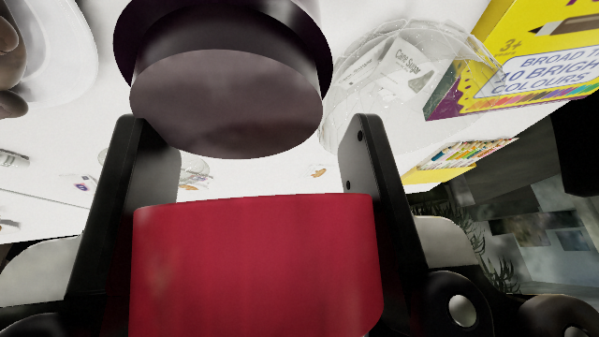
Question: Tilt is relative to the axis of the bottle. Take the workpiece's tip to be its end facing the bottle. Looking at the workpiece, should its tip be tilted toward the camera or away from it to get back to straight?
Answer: away
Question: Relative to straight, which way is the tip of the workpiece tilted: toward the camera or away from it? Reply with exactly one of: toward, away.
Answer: toward
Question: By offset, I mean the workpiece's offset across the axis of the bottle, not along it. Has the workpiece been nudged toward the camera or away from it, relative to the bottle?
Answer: Away from it
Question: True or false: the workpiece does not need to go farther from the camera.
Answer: True
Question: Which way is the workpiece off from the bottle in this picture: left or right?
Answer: right
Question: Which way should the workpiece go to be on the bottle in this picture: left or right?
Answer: left
